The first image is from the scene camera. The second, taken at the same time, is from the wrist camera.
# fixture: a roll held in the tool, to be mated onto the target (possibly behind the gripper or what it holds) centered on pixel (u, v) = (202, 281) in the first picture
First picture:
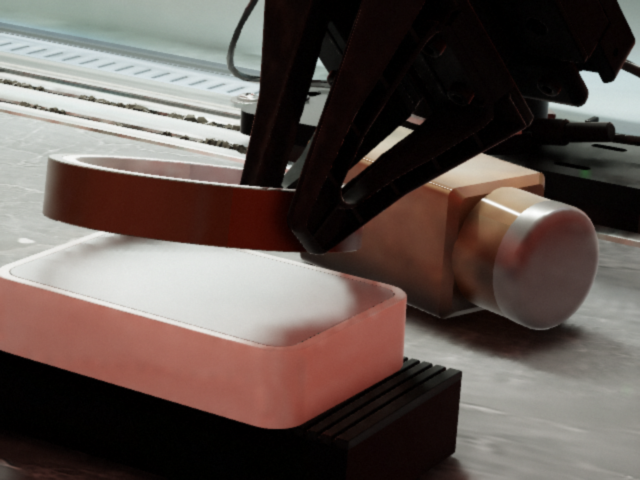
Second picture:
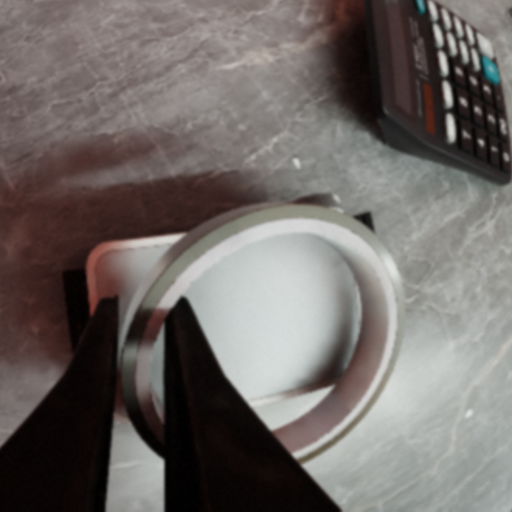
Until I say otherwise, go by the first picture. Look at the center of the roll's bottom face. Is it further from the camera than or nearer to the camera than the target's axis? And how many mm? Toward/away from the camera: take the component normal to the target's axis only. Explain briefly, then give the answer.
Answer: The first picture: leading end at (202, 229), target at (202, 281)
The second picture: leading end at (264, 342), target at (238, 321)
Let g be the gap along the axis, d the offset away from the first picture's camera, and s the offset to the right in the first picture
s ≈ -0.6 mm
In the first picture it looks 14.5 mm out along the axis: 0.95 g + 0.31 d = 14.5
In the second picture it looks 11.2 mm out along the axis: 0.26 g + 0.94 d - 0.24 s = 11.2
Solving: g = 12.6 mm, d = 8.3 mm
Final answer: further, 8.3 mm
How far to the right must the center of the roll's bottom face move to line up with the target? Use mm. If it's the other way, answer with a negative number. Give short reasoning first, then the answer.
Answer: Leading end at (202, 229), target at (202, 281)
Gap along the axis ≈ 12.5 mm
Pushed straight on, it lands at (200, 271)
Its miss has a component of 2.2 px to the left
Scale that way ≈ 3.53 px/mm
Offset = 2.2 / 3.53 = 0.6 mm
Final answer: +0.6
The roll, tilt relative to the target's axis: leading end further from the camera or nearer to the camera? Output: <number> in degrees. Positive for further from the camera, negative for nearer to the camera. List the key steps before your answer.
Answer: If it were straight, the roll would be seen about 73° from end-on
It's seen about 85° from end-on
Its back end leans 85 - 73 = 12° further from the camera, so its leading end points nearer to the camera
Final answer: -12
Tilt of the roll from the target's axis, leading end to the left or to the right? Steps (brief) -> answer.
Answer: Leading end at (202, 229)
10 mm back along its center line: (206, 194)
If it were straight, that would be at (204, 195)
The difference has a component of 2.1 px to the right
At about 3.54 px/mm, that's 2.1 / 3.54 = 0.6 mm
Its back end leans asin(0.6 / 10) = 3° that way, so its leading end points to the left
Final answer: left
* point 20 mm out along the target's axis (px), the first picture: (205, 213)
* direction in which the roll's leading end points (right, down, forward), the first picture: [-0.11, 0.99, 0.09]
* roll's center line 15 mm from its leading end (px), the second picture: (282, 360)
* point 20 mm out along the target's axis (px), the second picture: (252, 330)
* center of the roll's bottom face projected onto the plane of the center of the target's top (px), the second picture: (254, 336)
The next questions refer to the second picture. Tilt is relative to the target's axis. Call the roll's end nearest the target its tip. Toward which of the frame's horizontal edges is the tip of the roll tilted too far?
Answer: Toward the top edge
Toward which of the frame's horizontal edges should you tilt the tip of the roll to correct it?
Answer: Toward the bottom edge
